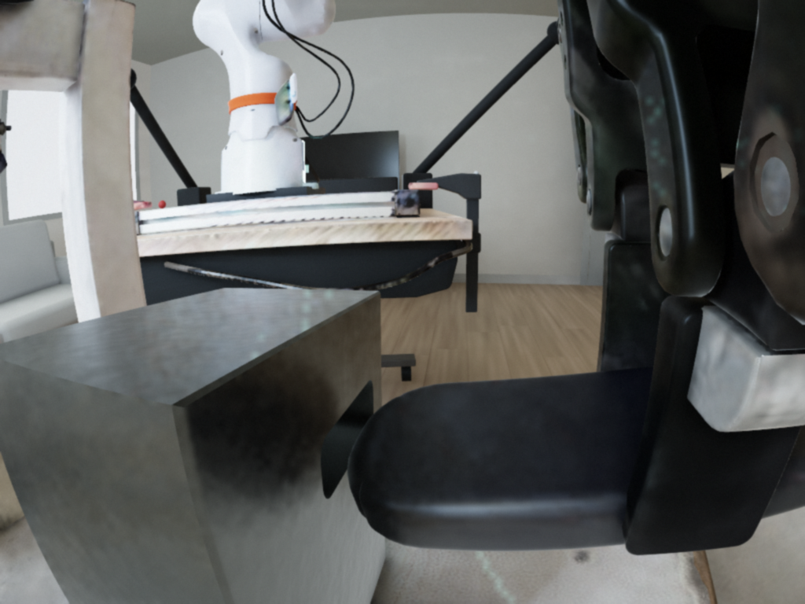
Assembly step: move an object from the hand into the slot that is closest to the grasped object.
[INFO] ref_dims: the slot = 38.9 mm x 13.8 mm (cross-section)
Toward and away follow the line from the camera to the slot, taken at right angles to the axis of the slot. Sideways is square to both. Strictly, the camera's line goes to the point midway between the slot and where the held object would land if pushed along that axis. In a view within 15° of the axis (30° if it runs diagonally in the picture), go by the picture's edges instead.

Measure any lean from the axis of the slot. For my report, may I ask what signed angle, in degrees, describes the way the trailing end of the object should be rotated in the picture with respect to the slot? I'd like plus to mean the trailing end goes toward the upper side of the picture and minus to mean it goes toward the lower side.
-4°
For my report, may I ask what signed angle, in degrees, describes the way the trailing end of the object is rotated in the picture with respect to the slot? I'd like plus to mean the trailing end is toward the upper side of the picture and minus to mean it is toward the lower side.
+4°
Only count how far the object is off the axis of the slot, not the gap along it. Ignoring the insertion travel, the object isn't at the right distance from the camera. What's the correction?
Move it farther from the camera.
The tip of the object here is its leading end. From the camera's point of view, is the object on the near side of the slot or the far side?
The near side.
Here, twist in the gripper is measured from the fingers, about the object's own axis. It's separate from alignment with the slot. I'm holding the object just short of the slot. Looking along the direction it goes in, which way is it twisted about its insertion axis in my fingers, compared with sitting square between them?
Counterclockwise
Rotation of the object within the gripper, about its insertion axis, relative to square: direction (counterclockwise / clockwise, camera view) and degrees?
counterclockwise, 7°
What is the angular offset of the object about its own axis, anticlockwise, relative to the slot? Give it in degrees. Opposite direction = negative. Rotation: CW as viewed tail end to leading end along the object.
14
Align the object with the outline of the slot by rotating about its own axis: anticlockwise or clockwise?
clockwise
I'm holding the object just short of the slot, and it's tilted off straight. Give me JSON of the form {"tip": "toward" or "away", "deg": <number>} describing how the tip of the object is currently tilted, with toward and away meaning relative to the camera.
{"tip": "away", "deg": 9}
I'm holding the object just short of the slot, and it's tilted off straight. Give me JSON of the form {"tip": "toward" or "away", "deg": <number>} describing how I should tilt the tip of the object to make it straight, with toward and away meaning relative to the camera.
{"tip": "toward", "deg": 9}
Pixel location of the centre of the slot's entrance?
[352, 432]
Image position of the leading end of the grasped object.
[360, 455]
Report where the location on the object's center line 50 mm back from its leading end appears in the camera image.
[616, 448]
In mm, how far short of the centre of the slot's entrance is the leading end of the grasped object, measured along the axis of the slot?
4.1 mm
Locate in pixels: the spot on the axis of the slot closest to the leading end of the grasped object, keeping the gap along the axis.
[369, 433]
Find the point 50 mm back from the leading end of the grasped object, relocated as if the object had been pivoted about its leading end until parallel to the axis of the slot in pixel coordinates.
[605, 466]
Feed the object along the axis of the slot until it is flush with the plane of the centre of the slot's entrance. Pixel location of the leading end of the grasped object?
[341, 453]
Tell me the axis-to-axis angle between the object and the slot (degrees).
10°
